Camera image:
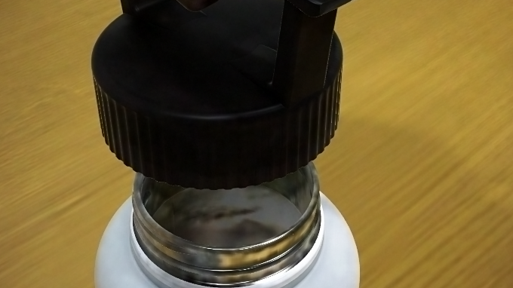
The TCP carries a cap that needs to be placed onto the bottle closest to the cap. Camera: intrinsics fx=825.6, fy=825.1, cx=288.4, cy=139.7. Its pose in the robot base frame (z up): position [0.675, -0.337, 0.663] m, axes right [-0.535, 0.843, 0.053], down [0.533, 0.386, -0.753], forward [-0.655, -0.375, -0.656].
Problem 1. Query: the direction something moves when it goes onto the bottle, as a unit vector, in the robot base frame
[0.00, 0.00, -1.00]
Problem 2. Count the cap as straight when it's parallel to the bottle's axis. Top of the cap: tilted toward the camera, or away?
Away
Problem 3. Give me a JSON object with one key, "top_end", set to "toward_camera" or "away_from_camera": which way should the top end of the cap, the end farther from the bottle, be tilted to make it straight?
{"top_end": "toward_camera"}
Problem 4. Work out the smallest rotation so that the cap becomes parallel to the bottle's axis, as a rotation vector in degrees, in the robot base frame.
[-4, 2, 0]
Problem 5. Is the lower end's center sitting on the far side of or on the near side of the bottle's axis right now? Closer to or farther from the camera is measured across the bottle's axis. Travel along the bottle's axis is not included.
near side
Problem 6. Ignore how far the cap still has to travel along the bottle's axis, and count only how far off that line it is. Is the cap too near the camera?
Yes
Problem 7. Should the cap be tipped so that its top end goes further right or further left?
right
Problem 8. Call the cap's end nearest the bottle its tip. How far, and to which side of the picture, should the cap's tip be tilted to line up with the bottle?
2.0° to the left
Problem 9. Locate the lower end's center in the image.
(220, 114)
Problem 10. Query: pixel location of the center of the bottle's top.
(227, 180)
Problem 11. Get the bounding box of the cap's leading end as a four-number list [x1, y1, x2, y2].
[101, 52, 338, 191]
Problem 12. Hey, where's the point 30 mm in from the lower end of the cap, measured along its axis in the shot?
(216, 22)
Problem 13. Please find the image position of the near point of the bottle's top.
(227, 251)
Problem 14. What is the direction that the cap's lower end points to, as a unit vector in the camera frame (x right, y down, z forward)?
[-0.01, 0.79, 0.61]
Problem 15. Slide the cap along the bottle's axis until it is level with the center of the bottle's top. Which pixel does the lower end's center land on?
(220, 185)
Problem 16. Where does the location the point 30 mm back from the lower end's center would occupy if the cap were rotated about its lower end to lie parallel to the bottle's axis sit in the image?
(220, 26)
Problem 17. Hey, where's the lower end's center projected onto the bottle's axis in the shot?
(227, 109)
